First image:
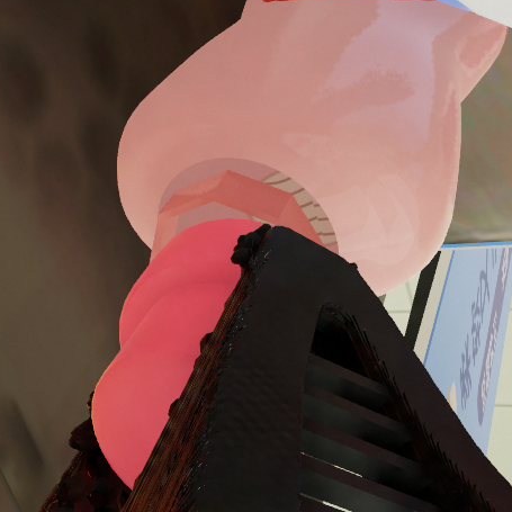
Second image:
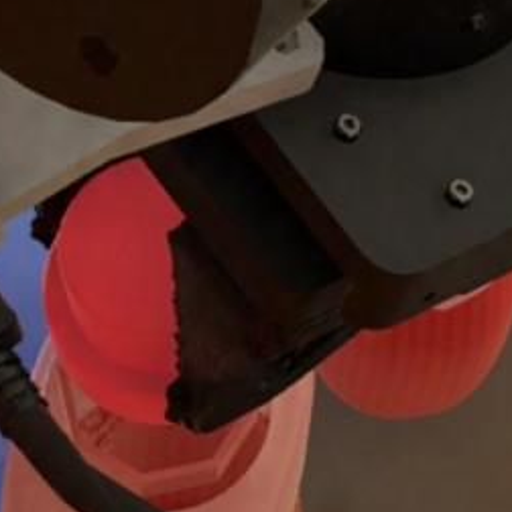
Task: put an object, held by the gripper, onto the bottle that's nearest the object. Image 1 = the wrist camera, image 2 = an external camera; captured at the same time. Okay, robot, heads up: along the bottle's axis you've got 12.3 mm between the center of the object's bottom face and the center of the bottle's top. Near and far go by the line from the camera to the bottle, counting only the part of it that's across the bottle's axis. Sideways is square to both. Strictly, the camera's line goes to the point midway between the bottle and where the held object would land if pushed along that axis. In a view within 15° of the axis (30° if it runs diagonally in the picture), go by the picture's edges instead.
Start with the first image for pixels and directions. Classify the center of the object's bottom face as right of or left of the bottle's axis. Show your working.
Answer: Leading end at [251, 322], bottle at [228, 270]
Gap along the axis ≈ 12.3 mm
Pushed straight on, it lands at [275, 274]
Its miss has a component of 43.3 px right
Scale that way ≈ 5.91 px/mm
Offset = 43.3 / 5.91 = 7.3 mm
=> Right
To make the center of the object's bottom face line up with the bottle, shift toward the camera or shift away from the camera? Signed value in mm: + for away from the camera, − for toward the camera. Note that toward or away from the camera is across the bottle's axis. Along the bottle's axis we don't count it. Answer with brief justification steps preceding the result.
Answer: The first image: leading end at [251, 322], bottle at [228, 270]
The second image: leading end at [169, 308], bottle at [157, 386]
Let g be the gap along the axis, d the offset away from the first image's camera, and s the offset to the right in the first image
s ≈ 7.3 mm
In the first image it looks 5.1 mm out along the axis: 0.68 g + 0.73 d - 0.03 s = 5.1
In the second image it looks 11.5 mm out along the axis: 0.29 g - 0.63 d + 0.71 s = 11.5
Solving: g = 12.4 mm, d = -4.3 mm
=> +4.3
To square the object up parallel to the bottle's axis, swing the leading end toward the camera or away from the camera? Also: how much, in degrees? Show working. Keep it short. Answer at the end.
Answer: If it were straight, the object would be seen about 45° from end-on
It's seen about 40° from end-on
Its rear end leans 45 - 40 = 5° toward the camera, so its leading end points away from the camera
=> Toward, 5°
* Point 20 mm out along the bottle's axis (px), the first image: [182, 350]
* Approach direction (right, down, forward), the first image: [0.31, -0.42, 0.85]
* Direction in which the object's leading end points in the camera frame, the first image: [0.30, -0.33, 0.89]
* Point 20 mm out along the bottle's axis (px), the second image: [158, 346]
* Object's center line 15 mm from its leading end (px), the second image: [160, 272]
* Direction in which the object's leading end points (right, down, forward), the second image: [0.09, 0.38, 0.92]
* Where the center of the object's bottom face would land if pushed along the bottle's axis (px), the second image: [169, 334]
